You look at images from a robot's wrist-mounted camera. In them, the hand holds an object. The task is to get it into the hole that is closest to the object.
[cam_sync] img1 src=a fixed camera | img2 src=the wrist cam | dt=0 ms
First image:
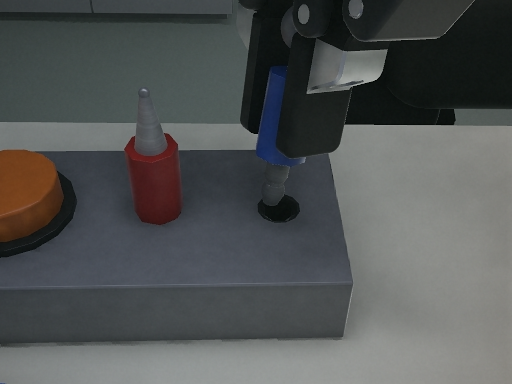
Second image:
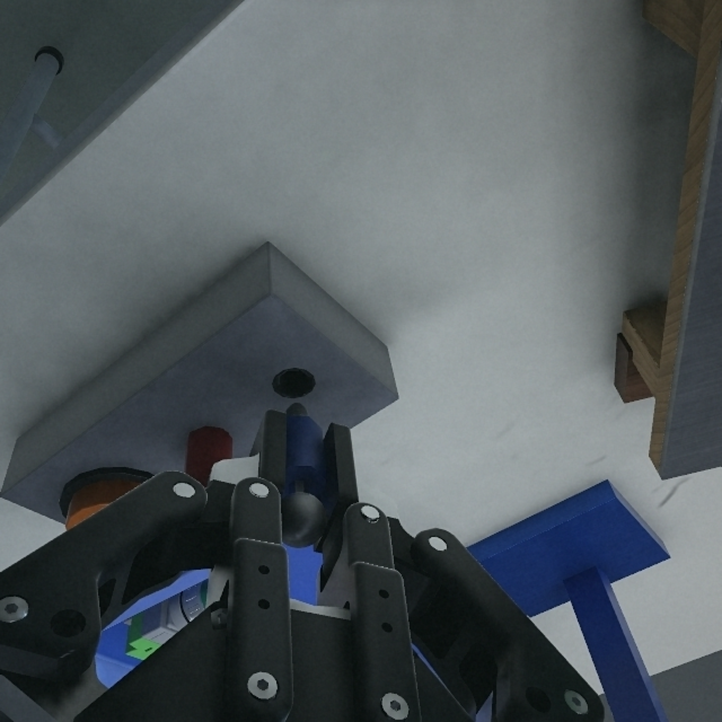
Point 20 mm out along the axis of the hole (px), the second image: (297, 426)
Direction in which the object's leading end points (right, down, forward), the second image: [-0.10, -0.45, 0.89]
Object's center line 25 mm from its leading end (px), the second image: (297, 448)
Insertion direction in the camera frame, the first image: [-0.01, 0.75, 0.67]

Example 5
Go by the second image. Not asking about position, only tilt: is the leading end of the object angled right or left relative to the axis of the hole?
Right

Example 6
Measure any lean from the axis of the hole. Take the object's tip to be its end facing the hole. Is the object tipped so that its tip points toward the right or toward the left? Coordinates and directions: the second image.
Its tip points toward the right.
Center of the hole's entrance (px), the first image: (278, 207)
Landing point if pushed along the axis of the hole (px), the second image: (295, 394)
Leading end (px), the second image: (296, 408)
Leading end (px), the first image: (270, 202)

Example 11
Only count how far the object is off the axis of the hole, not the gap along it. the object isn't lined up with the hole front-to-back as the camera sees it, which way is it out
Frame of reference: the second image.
back, away from the camera

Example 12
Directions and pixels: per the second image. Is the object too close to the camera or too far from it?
Too far
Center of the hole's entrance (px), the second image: (293, 383)
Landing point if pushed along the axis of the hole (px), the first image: (269, 217)

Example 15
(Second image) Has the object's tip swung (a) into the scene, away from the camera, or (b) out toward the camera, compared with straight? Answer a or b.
a
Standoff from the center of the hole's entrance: 6.7 mm
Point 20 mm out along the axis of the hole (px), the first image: (280, 164)
